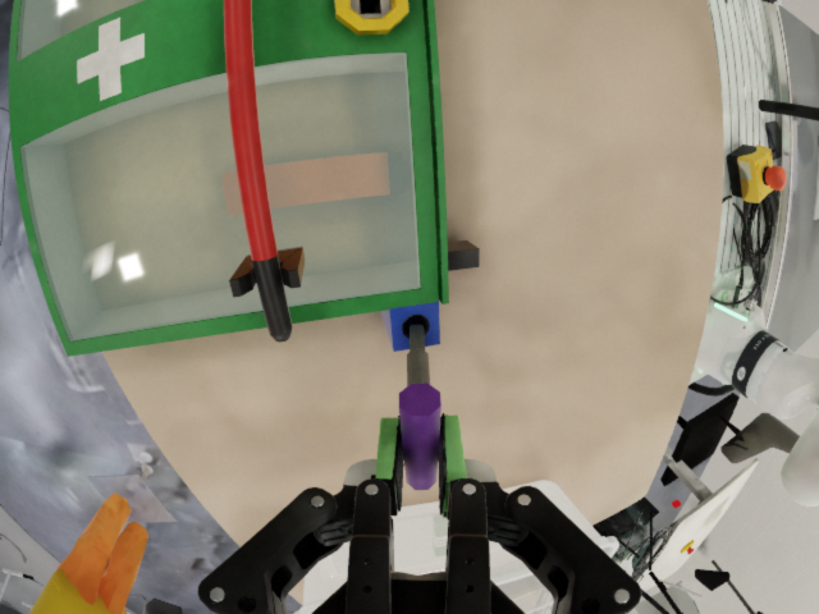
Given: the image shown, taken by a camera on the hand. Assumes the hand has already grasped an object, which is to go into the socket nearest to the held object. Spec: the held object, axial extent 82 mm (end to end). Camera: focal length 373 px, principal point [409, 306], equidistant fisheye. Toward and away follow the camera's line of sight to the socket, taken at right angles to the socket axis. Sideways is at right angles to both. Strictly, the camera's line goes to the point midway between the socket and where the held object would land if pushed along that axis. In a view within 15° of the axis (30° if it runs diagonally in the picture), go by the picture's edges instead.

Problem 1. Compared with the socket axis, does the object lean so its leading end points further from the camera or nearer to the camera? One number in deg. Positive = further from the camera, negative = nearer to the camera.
-10
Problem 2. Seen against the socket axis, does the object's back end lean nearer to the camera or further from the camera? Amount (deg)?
Further, 10°
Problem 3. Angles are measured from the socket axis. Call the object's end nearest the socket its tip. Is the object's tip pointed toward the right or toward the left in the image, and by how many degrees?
Toward the right, 17°
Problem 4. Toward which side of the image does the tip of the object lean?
Right
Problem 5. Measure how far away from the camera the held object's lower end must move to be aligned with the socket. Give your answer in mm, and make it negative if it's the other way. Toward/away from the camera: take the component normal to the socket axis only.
0
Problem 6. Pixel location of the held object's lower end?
[416, 328]
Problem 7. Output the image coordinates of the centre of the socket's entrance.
[415, 327]
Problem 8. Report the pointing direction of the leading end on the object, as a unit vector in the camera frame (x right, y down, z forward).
[-0.01, -0.64, 0.77]
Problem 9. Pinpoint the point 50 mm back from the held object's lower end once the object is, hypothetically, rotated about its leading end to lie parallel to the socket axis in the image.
[441, 378]
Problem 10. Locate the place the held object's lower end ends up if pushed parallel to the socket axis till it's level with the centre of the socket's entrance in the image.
[415, 326]
